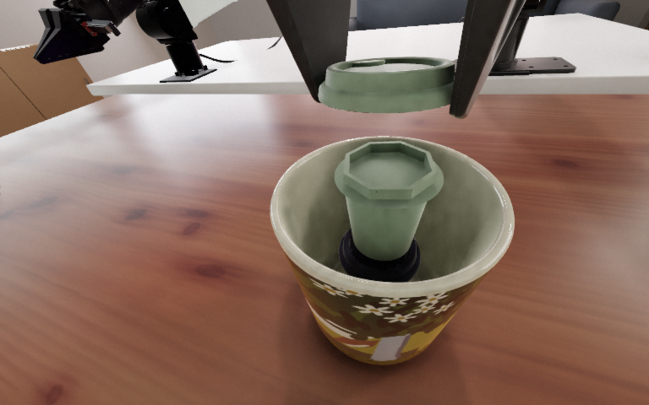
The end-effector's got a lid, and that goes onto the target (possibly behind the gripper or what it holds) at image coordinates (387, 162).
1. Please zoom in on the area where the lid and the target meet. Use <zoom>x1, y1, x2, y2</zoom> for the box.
<zoom>260, 30, 470, 240</zoom>
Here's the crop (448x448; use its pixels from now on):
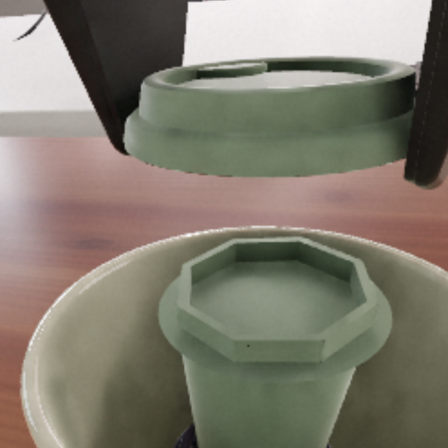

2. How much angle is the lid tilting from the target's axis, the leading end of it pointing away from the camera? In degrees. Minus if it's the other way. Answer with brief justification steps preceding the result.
Leading end at (266, 137)
10 mm back along its center line: (274, 43)
If it were straight, that would be at (272, 45)
The difference has a component of 1.9 px away from the camera
At about 1.83 px/mm, that's 1.9 / 1.83 = 1.0 mm
Its back end leans asin(1.0 / 10) = 6° that way, so its leading end points toward the camera
Final answer: -6

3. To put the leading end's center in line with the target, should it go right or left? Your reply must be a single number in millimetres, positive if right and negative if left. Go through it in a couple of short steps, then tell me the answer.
Leading end at (266, 137), target at (271, 281)
Gap along the axis ≈ 21.5 mm
Pushed straight on, it lands at (257, 283)
Its miss has a component of 13.4 px left
Scale that way ≈ 6.7 px/mm
Offset = 13.4 / 6.7 = 2.0 mm
Final answer: 2.0

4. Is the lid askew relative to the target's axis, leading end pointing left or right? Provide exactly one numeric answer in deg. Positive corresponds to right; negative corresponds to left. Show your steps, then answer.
Leading end at (266, 137)
10 mm back along its center line: (274, 43)
If it were straight, that would be at (272, 45)
The difference has a component of 1.6 px right
At about 9.06 px/mm, that's 1.6 / 9.06 = 0.2 mm
Its back end leans asin(0.2 / 10) = 1° that way, so its leading end points left
Final answer: -1
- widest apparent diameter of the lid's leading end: 302 px
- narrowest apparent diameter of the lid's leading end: 68 px
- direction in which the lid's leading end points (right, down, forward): [0.06, 0.81, 0.58]
